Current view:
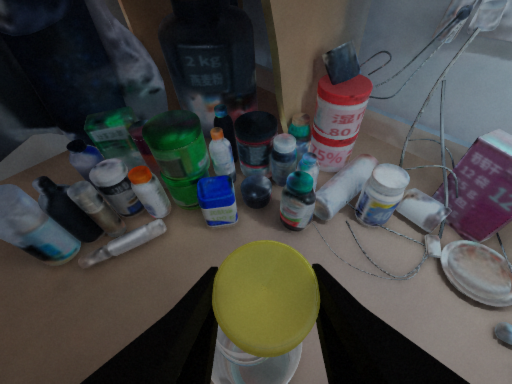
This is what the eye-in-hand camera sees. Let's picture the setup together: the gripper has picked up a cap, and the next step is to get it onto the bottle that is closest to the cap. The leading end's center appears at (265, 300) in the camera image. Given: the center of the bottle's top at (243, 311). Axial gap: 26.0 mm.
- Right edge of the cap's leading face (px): (313, 299)
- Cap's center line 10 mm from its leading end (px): (265, 293)
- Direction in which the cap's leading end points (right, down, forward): [0.04, 0.61, 0.79]
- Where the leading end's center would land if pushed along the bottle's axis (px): (267, 315)
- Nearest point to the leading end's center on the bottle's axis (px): (237, 295)

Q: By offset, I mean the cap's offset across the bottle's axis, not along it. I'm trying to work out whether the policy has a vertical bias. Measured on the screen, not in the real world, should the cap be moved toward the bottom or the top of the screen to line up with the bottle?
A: Top

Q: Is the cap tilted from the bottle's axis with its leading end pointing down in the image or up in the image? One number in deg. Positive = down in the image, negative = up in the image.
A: -3
